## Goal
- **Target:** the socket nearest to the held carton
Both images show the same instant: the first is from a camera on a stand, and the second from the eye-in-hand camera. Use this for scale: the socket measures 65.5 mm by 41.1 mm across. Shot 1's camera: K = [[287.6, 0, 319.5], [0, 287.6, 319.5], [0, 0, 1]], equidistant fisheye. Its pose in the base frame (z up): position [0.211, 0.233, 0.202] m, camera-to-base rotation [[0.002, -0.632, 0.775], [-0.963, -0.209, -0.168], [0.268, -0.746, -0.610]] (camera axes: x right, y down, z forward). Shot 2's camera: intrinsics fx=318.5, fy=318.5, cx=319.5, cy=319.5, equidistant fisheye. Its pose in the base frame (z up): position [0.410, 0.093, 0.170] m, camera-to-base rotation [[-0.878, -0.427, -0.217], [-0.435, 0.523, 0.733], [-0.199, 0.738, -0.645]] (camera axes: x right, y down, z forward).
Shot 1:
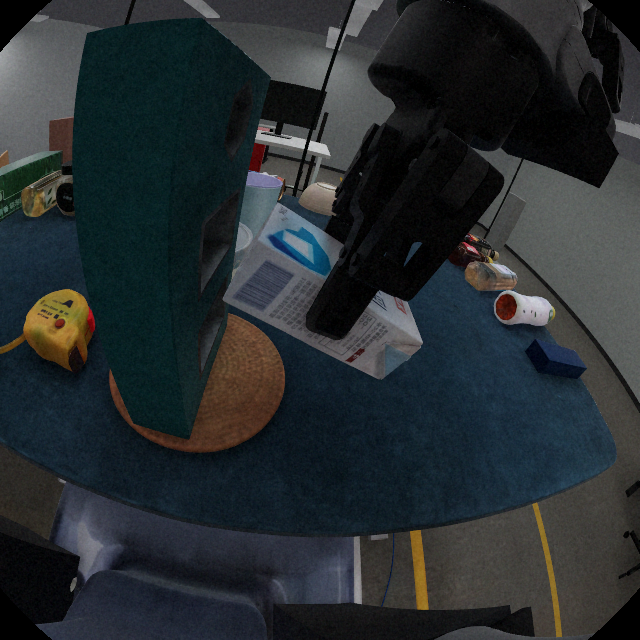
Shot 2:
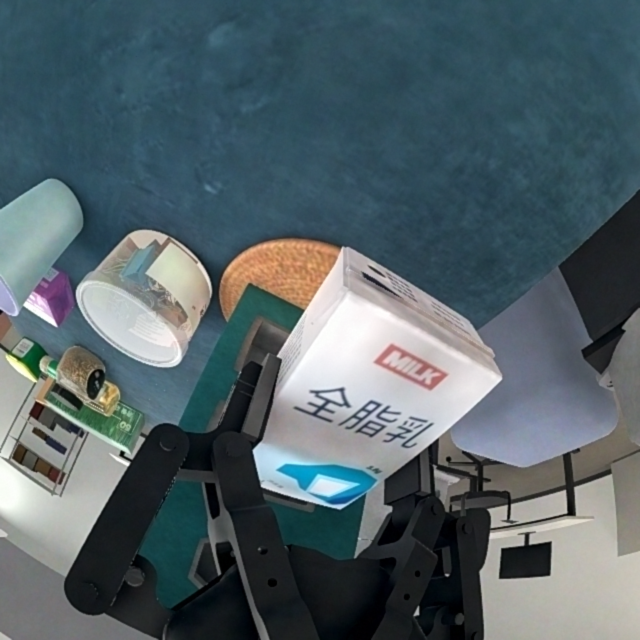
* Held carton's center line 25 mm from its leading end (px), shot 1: (288, 266)
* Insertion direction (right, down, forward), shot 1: [-0.96, -0.21, -0.17]
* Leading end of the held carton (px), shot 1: (251, 244)
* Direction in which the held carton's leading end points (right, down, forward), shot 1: [-0.82, -0.45, -0.35]
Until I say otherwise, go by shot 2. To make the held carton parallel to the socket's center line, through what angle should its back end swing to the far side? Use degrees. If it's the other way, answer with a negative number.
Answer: -14
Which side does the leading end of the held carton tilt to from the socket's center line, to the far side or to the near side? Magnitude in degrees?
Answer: 14° to the near side
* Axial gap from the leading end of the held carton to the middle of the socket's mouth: 20.7 mm
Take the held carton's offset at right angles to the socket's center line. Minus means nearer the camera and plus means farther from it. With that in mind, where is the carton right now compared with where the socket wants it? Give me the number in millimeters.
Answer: +4.2 mm
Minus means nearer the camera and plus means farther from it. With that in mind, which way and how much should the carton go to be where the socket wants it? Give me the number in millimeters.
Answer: -4.2 mm
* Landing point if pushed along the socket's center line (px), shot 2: (277, 467)
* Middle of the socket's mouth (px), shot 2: (265, 458)
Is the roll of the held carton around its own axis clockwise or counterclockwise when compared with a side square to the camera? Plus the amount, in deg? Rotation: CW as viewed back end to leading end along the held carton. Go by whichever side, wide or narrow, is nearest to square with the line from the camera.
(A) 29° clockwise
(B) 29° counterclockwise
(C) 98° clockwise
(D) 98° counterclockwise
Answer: B
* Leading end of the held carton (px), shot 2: (289, 462)
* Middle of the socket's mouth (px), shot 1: (220, 236)
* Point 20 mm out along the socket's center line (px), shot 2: (276, 452)
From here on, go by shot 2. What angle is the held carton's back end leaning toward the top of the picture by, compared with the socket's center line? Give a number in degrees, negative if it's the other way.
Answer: +14
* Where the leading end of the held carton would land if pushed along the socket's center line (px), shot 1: (216, 237)
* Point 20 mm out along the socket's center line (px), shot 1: (252, 243)
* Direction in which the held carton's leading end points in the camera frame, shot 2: [-0.49, 0.74, 0.47]
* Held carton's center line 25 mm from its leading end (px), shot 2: (312, 439)
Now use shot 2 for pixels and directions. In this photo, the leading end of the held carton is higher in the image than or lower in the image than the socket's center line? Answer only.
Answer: Lower
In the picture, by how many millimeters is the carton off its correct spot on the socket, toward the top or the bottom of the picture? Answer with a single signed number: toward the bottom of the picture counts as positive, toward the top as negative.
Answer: +7.9 mm
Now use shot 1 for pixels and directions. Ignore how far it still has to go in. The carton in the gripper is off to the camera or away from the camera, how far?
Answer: To the camera, 8.8 mm.
